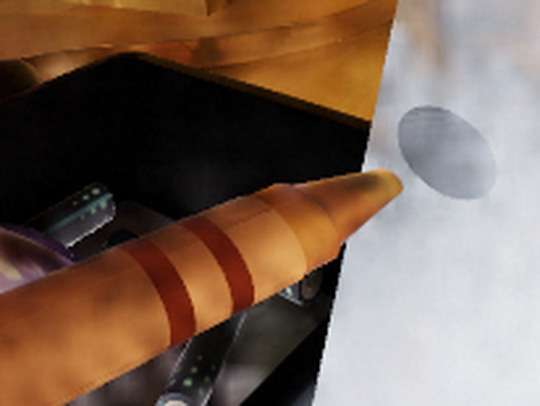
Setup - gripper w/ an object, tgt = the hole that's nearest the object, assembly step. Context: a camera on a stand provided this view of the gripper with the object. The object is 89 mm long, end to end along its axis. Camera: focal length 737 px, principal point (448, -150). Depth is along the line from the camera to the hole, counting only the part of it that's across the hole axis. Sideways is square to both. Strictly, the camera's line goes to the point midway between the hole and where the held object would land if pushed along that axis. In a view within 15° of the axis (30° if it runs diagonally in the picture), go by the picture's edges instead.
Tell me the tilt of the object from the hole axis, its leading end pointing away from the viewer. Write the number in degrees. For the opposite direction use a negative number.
-6.5
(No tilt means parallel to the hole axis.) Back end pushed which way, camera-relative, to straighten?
Toward the camera.
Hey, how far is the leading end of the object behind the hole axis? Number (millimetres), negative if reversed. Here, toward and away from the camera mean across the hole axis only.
4.5
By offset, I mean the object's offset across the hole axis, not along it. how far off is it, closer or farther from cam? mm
farther, 4.5 mm
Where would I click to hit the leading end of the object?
(391, 179)
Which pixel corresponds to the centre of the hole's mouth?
(443, 151)
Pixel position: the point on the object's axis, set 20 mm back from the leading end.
(211, 262)
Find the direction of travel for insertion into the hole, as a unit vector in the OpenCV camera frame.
[0.66, 0.21, 0.72]
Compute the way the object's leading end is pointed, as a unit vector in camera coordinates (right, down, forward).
[0.70, -0.02, 0.72]
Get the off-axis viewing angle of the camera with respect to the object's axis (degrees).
53.5 deg
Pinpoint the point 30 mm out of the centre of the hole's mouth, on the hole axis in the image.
(175, 185)
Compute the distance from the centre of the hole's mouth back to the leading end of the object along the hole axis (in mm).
3.4 mm
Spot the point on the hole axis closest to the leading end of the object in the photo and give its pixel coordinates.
(421, 154)
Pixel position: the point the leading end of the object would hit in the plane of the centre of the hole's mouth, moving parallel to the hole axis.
(414, 176)
